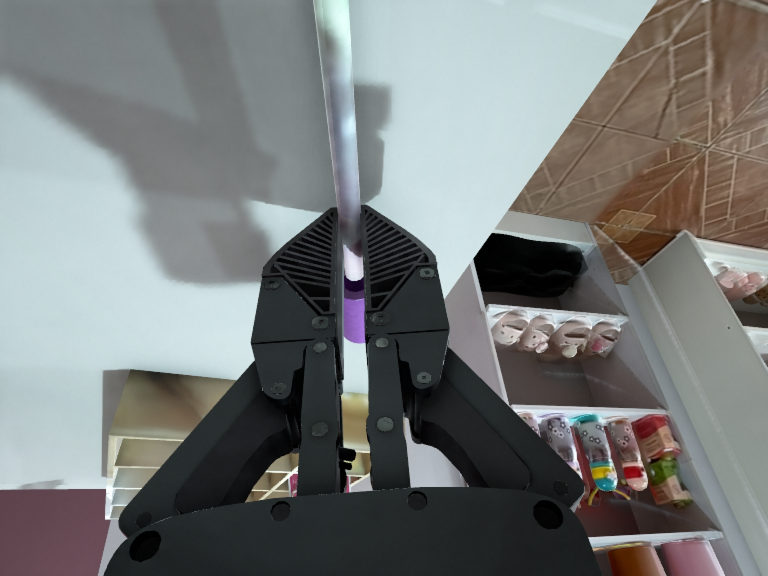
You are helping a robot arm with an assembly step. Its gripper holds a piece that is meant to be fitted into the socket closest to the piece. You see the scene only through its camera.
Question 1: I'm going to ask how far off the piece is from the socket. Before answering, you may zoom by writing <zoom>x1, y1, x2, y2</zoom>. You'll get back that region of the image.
<zoom>300, 230, 400, 330</zoom>
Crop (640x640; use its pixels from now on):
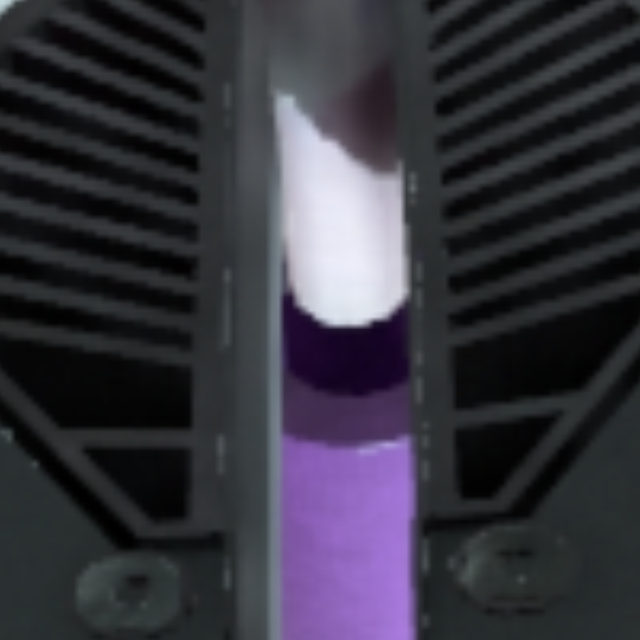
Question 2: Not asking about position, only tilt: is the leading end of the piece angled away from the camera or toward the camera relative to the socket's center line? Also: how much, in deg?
0°
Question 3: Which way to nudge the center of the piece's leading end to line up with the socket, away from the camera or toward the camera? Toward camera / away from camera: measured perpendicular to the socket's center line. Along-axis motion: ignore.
Toward
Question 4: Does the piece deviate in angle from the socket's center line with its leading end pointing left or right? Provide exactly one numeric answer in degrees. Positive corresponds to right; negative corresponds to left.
-1
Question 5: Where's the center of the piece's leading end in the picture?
(352, 292)
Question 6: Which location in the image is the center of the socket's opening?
(355, 327)
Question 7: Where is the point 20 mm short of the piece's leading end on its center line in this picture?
(337, 118)
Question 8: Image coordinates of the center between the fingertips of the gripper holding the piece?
(329, 32)
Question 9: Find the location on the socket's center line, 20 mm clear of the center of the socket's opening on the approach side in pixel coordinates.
(337, 154)
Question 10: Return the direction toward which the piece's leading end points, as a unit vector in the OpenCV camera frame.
[0.00, 0.57, 0.82]
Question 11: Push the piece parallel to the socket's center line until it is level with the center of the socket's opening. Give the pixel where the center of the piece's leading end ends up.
(353, 299)
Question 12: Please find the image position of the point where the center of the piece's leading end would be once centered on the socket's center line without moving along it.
(354, 321)
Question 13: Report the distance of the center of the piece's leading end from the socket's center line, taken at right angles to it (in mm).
3
